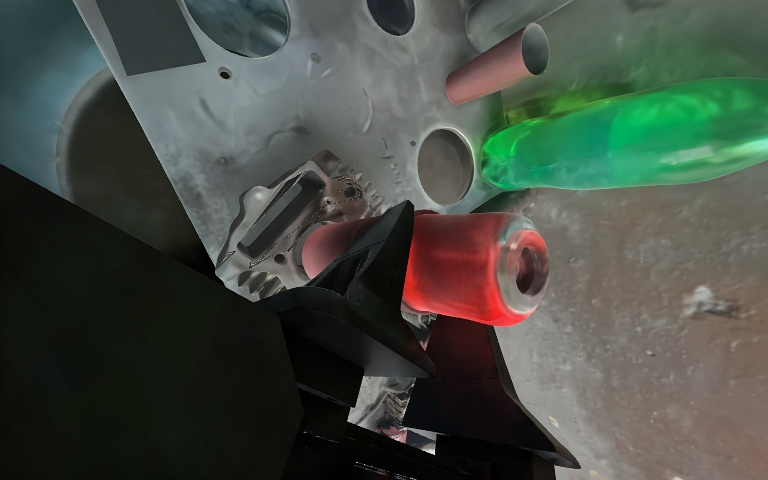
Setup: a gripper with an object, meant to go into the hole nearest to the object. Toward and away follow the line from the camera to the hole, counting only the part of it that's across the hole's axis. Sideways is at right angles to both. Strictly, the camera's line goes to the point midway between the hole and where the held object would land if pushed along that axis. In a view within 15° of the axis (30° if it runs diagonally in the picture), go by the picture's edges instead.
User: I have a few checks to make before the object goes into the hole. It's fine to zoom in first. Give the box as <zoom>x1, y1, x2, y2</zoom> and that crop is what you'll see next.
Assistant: <zoom>260, 130, 610, 480</zoom>
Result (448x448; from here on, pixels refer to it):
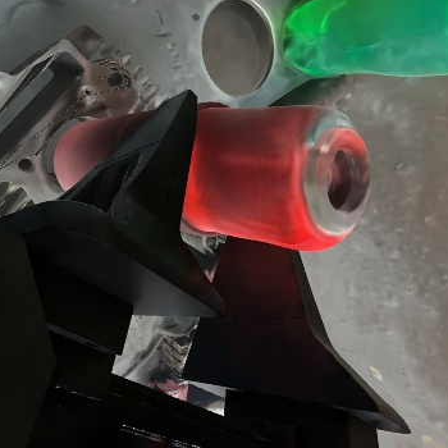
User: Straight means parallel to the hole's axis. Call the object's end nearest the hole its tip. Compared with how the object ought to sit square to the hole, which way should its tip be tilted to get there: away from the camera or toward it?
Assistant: Away from the camera
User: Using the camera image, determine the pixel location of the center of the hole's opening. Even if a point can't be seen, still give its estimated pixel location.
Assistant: (87, 157)
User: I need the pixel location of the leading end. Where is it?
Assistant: (93, 160)
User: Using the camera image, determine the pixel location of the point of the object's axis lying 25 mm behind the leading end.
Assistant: (115, 162)
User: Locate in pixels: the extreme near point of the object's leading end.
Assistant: (58, 142)
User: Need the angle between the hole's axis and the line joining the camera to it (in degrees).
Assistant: 21
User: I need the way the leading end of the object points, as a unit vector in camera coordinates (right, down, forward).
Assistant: [-0.59, 0.02, 0.80]
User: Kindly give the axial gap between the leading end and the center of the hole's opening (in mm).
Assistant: 9
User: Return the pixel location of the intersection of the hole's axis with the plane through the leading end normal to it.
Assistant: (92, 160)
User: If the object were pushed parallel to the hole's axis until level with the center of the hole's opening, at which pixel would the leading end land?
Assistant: (88, 158)
